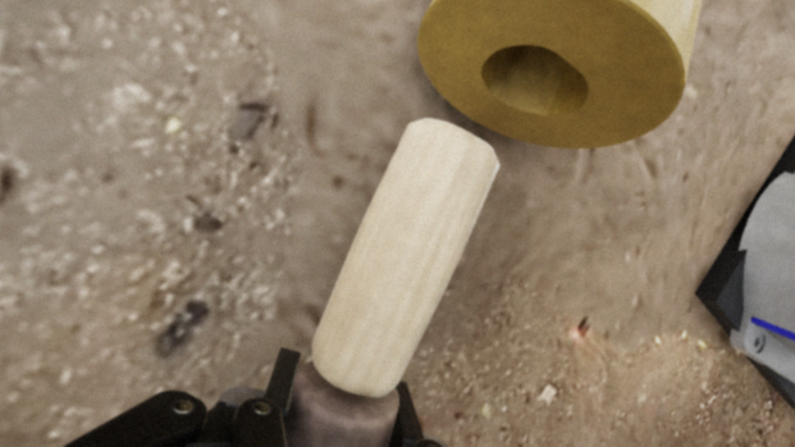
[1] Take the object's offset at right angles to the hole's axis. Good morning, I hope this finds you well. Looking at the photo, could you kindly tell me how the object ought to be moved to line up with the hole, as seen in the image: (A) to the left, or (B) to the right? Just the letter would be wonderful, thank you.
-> B

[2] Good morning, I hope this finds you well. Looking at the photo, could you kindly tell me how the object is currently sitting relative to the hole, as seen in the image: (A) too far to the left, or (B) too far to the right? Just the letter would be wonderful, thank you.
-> A

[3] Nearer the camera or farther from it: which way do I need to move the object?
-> Nearer the camera.

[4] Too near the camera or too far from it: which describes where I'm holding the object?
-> Too far from it.

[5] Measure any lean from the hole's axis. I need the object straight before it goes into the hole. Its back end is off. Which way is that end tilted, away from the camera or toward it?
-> Away from the camera.

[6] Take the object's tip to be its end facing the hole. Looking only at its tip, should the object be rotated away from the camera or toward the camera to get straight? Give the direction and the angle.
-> Away from the camera, 14°

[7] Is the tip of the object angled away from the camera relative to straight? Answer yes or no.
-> no
